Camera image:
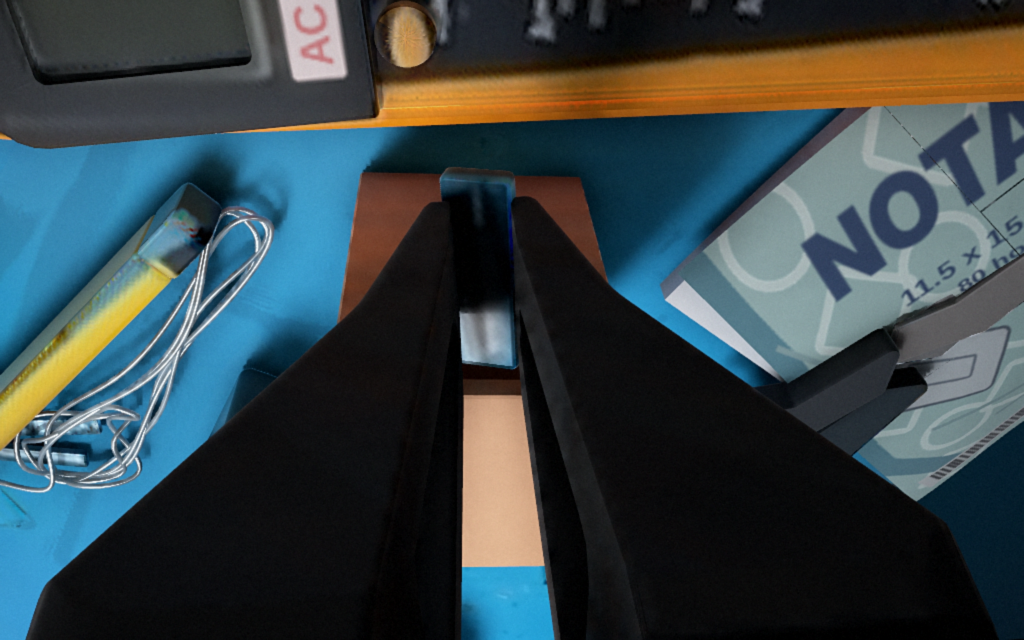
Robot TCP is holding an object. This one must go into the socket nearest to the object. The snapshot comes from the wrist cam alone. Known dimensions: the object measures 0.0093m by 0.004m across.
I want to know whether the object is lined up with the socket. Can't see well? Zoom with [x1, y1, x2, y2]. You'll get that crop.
[340, 150, 630, 440]
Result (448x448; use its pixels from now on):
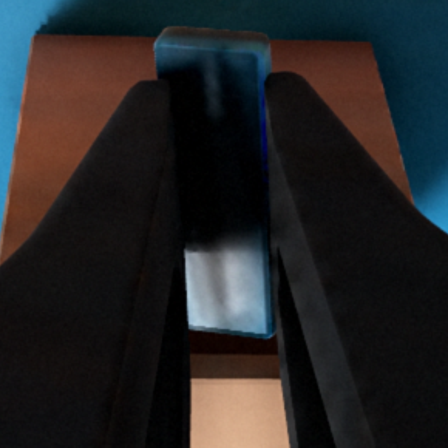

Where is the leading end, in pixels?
(230, 325)

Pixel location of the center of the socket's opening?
(234, 329)

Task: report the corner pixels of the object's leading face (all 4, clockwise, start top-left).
(189, 306), (285, 318), (274, 344), (176, 331)

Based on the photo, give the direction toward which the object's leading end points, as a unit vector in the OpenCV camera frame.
[0.04, 0.82, 0.57]

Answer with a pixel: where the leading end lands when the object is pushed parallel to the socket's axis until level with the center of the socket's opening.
(229, 349)

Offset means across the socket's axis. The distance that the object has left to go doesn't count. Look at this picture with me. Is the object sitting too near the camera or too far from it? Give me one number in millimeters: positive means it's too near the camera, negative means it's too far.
+3.0 mm

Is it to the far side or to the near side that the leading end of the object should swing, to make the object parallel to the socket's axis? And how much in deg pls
Far side, 1°

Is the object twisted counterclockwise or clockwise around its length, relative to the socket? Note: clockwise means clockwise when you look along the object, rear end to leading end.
Clockwise

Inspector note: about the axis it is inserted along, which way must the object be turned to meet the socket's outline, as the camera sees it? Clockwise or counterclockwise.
counterclockwise

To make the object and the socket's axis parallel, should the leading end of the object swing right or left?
Left

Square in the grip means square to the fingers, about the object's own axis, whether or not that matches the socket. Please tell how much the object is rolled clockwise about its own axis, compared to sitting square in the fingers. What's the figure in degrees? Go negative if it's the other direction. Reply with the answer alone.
18

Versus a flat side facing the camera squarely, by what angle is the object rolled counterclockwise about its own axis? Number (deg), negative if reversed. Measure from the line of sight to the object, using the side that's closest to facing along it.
-18
